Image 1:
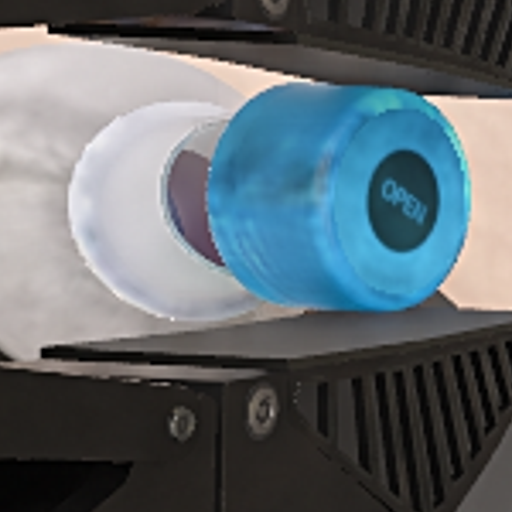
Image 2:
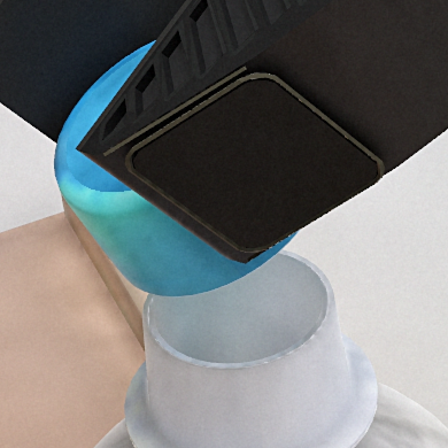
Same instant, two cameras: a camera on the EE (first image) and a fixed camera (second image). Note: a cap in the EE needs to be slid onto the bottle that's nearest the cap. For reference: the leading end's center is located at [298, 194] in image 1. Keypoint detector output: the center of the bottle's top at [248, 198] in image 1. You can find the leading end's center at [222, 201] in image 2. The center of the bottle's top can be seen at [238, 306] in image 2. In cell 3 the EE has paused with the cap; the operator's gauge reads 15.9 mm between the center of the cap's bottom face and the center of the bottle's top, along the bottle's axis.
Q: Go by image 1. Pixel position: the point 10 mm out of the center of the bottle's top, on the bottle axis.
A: [282, 188]

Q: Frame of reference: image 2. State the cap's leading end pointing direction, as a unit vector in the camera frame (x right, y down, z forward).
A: [0.45, 0.64, 0.62]

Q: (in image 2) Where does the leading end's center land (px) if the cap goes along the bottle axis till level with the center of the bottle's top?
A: [235, 297]

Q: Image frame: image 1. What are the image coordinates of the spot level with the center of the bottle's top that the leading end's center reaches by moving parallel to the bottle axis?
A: [243, 209]

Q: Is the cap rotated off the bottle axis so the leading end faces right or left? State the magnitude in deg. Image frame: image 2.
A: right, 23 degrees

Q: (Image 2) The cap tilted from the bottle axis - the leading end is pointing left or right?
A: right

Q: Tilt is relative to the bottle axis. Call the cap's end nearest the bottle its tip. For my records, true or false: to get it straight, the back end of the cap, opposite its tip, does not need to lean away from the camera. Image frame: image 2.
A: False

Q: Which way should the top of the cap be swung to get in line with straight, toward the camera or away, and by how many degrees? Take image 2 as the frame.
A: Away from the camera, 2°

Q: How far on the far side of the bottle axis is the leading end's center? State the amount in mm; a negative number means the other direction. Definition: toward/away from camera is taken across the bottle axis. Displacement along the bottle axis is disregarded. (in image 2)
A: 1.9

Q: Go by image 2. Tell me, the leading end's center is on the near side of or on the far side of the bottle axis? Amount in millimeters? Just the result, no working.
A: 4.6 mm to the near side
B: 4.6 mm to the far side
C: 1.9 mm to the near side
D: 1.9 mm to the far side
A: D

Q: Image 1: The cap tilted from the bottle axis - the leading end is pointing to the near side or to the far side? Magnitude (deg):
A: near side, 18 degrees

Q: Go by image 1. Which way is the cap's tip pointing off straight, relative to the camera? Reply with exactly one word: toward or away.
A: toward

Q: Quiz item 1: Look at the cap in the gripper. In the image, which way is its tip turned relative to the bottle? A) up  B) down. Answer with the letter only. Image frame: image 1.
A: A
